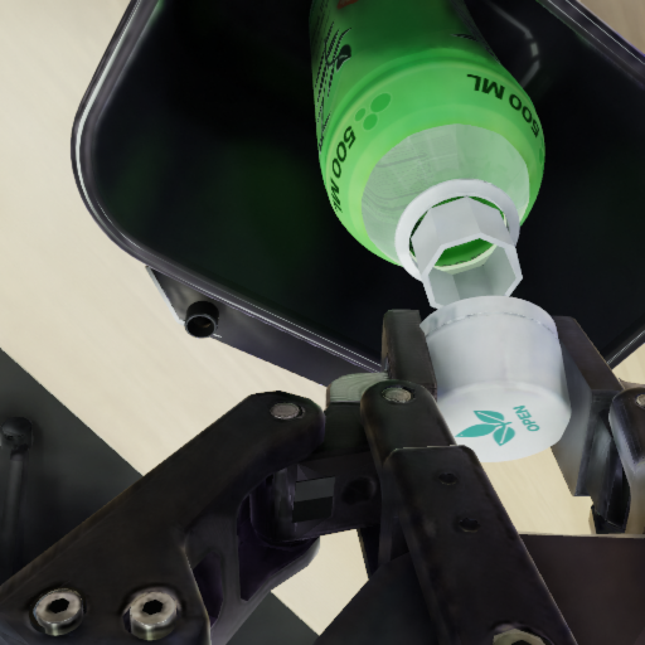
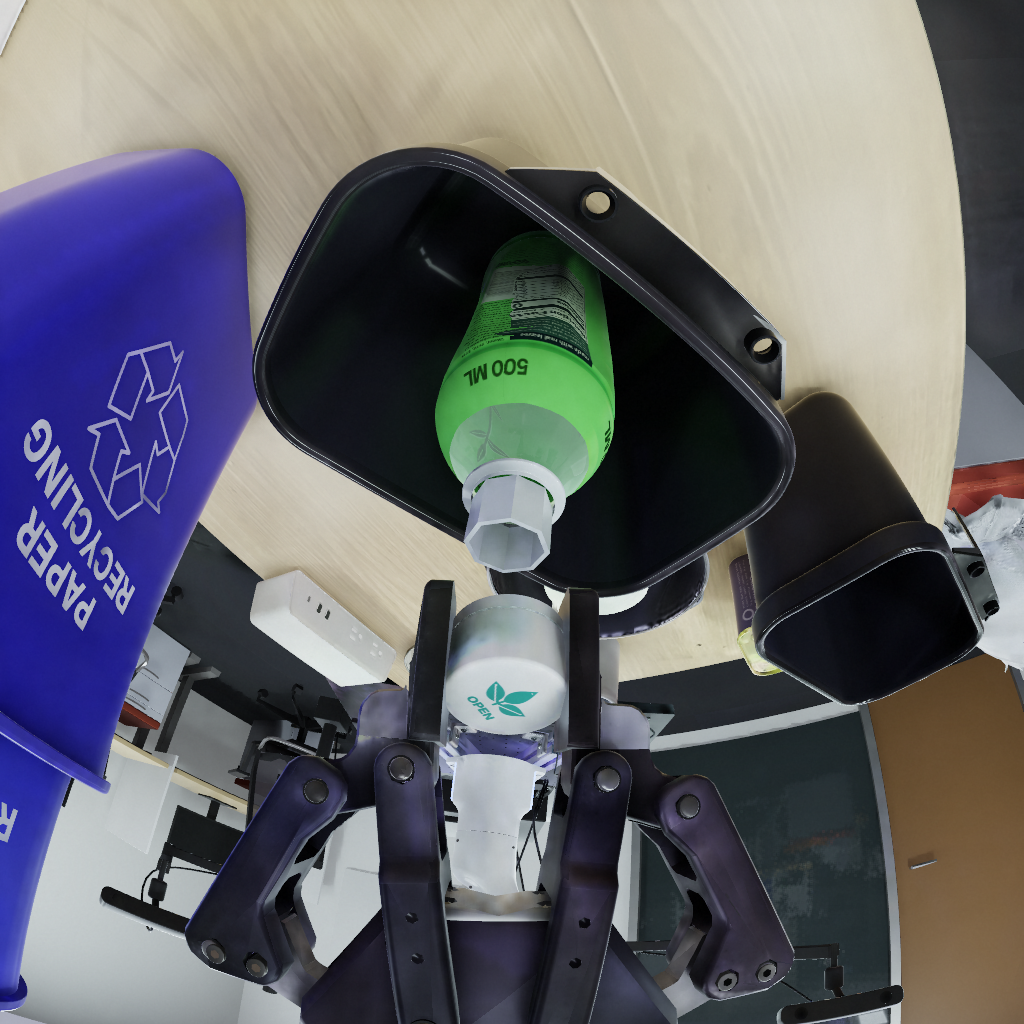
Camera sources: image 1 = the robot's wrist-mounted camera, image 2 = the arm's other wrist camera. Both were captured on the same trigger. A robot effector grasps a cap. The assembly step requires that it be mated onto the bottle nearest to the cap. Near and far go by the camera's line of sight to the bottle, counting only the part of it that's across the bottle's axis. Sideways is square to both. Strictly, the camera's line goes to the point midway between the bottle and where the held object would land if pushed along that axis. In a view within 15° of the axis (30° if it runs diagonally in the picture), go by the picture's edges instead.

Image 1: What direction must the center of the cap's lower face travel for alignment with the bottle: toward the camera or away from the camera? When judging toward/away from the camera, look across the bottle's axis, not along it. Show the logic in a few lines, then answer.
Image 1: leading end at x=482, y=340, bottle at x=471, y=277
Image 2: leading end at x=507, y=636, bottle at x=506, y=547
Let g be the gap along the axis, d the offset away from image 1's camera, and s the offset to the right in image 1
s ≈ -2.1 mm
In image 1 it looks 13.2 mm out along the axis: 0.59 g + 0.8 d + 0.01 s = 13.2
In image 2 it looks 22.5 mm out along the axis: 0.77 g - 0.58 d + 0.26 s = 22.5
Solving: g = 27.2 mm, d = -3.6 mm
Final answer: away
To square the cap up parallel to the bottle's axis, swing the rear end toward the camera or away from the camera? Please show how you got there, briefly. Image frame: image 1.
Leading end at x=482, y=340
20 mm back along its center line: x=493, y=423
If it were straight, that would be at x=504, y=407
The difference has a component of 14.7 px away from the camera
At about 3.7 px/mm, that's 14.7 / 3.7 = 4.0 mm
Its rear end leans asin(4.0 / 20) = 12° that way, so its leading end points toward the camera
Final answer: toward
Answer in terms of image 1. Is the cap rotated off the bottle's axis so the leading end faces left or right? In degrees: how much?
right, 9°
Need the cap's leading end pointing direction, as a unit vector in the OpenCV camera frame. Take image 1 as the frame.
[0.03, -0.78, 0.62]
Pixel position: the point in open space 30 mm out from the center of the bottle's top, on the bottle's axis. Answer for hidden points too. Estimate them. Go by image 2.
x=494, y=639
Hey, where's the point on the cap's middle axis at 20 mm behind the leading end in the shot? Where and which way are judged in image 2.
x=506, y=698
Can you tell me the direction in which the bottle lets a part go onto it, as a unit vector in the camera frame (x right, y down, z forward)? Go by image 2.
[0.10, -0.72, 0.69]
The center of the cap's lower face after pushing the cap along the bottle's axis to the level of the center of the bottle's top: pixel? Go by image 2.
x=517, y=554
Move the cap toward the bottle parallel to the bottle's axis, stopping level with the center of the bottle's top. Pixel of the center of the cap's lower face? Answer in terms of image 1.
x=459, y=268
